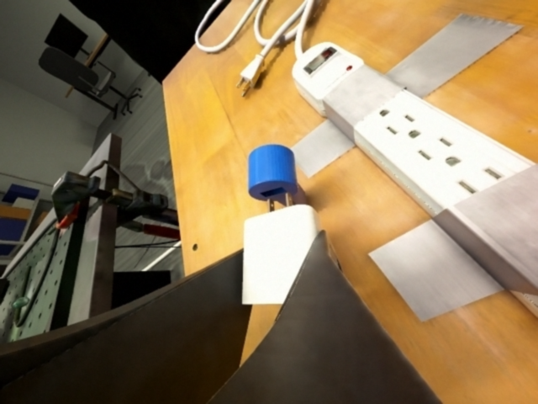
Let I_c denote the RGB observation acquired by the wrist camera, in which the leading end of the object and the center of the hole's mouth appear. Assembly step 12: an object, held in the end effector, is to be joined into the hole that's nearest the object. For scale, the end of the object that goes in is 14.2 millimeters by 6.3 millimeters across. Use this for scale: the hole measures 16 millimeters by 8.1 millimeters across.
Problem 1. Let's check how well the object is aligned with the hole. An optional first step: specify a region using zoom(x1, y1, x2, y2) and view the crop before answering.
zoom(210, 170, 340, 300)
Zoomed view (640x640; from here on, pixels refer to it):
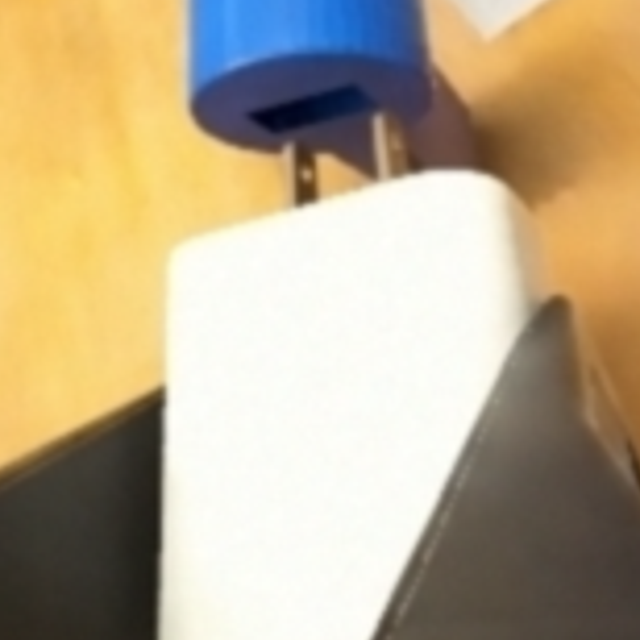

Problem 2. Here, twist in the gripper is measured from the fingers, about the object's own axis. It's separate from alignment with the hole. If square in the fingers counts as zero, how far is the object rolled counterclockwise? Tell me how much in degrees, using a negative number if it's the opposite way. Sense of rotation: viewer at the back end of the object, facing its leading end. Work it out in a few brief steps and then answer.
Across its leading end, its midline runs from (294, 146) to (392, 114)
Square in the fingers, that would run from (294, 146) to (393, 115)
So it's rolled about 1° counterclockwise
Answer: 1

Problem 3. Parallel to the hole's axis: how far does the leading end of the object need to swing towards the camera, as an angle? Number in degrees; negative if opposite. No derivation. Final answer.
7

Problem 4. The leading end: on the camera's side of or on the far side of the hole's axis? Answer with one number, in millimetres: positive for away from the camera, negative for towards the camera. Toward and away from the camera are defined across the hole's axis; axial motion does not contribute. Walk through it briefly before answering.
Leading end at (342, 131), hole at (311, 110)
Gap along the axis ≈ 3.3 mm
Pushed straight in, it lands at (340, 107)
Its miss has a component of 0.9 px towards the camera
Scale that way ≈ 3.21 px/mm
Offset = 0.9 / 3.21 = 0.3 mm
Answer: -0.3

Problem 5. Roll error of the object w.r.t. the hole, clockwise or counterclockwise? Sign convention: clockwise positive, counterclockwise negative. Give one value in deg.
-2

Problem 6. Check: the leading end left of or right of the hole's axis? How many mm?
3.8 mm right

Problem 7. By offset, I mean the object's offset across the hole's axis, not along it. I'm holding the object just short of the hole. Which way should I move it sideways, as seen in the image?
Left.

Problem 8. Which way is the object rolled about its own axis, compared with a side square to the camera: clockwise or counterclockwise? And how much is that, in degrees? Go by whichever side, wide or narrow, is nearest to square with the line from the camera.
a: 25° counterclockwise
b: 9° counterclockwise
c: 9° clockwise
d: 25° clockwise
a

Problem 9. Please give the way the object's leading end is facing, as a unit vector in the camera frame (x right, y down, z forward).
[-0.04, -0.88, 0.48]

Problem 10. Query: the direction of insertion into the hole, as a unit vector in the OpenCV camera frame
[-0.04, -0.93, 0.37]
